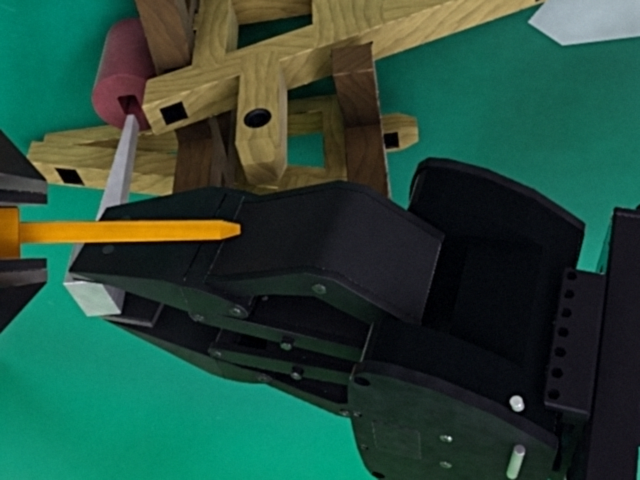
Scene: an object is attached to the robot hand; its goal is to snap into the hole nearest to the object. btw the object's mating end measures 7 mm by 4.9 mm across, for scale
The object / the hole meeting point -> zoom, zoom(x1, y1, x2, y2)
zoom(90, 60, 200, 170)
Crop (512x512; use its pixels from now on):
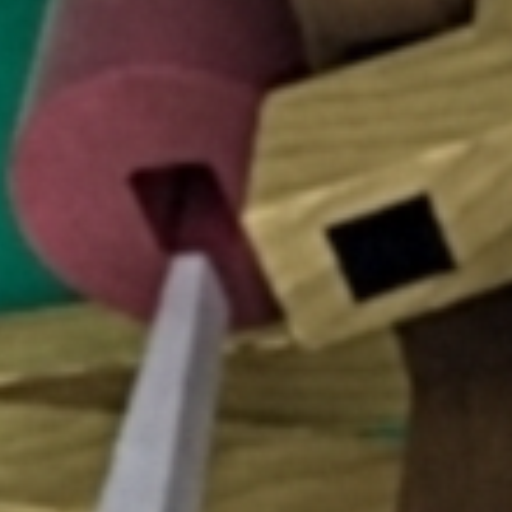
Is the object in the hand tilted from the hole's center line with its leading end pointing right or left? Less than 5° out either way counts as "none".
none
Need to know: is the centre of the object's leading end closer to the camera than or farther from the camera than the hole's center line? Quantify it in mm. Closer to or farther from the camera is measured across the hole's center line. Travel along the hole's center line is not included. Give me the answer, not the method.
5.5 mm farther
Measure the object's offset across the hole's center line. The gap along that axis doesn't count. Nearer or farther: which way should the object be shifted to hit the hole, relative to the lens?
Nearer
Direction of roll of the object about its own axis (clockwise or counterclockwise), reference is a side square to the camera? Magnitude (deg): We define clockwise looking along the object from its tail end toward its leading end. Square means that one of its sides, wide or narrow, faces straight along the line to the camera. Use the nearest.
28.8° counterclockwise
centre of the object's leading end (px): (203, 280)
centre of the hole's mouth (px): (186, 208)
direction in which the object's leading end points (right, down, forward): [0.01, -0.79, 0.62]
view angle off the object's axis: 44.8°
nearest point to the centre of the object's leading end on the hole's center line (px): (182, 227)
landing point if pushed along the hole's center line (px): (206, 262)
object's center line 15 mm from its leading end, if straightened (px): (179, 402)
